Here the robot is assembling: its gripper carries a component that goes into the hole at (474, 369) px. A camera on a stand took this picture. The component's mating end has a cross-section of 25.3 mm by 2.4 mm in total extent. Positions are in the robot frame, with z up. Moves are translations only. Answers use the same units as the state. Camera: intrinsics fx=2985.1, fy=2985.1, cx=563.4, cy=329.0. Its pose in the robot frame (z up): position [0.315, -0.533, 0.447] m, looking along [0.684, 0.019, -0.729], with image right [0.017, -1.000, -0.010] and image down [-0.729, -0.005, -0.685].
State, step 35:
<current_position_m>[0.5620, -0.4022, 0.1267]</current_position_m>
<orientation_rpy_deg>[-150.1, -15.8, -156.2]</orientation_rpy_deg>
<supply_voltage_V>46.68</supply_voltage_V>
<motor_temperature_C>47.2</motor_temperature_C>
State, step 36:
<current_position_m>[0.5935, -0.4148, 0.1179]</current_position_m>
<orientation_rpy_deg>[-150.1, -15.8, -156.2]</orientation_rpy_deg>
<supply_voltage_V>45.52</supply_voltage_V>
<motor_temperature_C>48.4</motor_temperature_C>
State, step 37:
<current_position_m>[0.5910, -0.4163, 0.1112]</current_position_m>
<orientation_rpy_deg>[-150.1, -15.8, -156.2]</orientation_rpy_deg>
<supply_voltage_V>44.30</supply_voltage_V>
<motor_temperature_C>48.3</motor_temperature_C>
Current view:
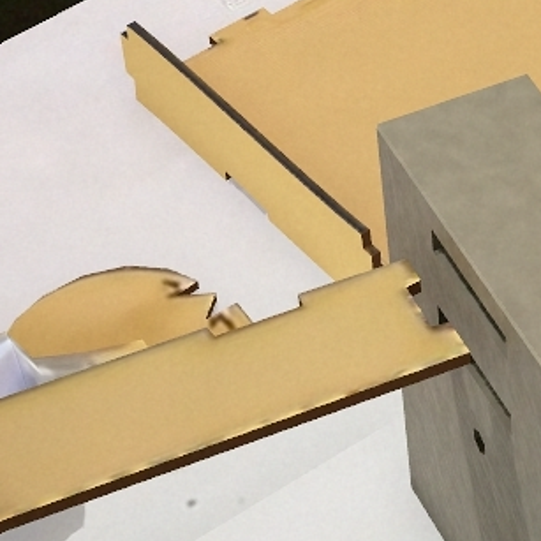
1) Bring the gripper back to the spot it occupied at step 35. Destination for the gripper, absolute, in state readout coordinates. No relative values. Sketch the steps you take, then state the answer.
Now at [0.5910, -0.4163, 0.1112]
Move by [-0.0290, 0.0141, 0.0155]
x: 0.5910 - 0.0290 = 0.5620
y: -0.4163 + 0.0141 = -0.4022
z: 0.1112 + 0.0155 = 0.1267
=> [0.5620, -0.4022, 0.1267]
